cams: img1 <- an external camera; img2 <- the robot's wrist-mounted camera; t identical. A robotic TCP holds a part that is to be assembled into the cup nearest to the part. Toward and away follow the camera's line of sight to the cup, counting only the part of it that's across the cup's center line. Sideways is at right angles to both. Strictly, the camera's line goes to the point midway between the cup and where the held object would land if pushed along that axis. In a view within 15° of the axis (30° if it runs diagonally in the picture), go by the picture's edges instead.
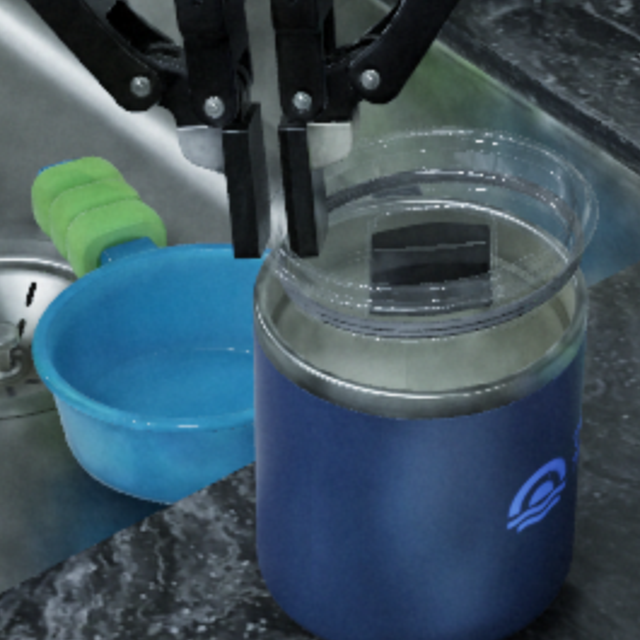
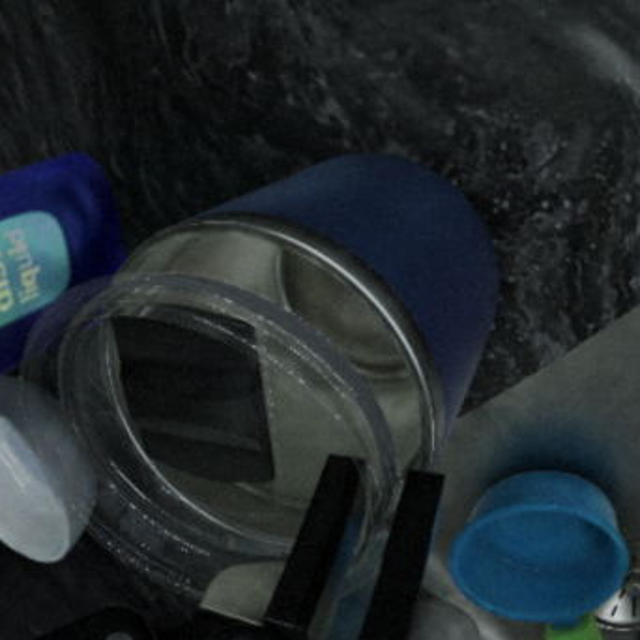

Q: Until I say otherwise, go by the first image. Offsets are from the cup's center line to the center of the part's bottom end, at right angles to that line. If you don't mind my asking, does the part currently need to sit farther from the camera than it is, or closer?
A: closer
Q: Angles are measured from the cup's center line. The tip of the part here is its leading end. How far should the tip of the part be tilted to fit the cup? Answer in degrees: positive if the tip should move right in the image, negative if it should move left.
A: -6°
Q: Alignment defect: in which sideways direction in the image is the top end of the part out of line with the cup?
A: Left
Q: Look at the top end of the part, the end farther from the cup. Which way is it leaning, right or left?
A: Left
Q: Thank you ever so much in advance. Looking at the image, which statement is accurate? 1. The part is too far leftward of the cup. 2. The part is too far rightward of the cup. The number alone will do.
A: 2
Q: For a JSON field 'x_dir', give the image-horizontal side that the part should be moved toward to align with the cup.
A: left
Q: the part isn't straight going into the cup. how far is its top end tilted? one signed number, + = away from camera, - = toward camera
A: +5°
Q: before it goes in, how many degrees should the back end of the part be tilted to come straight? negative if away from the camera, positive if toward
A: +5°
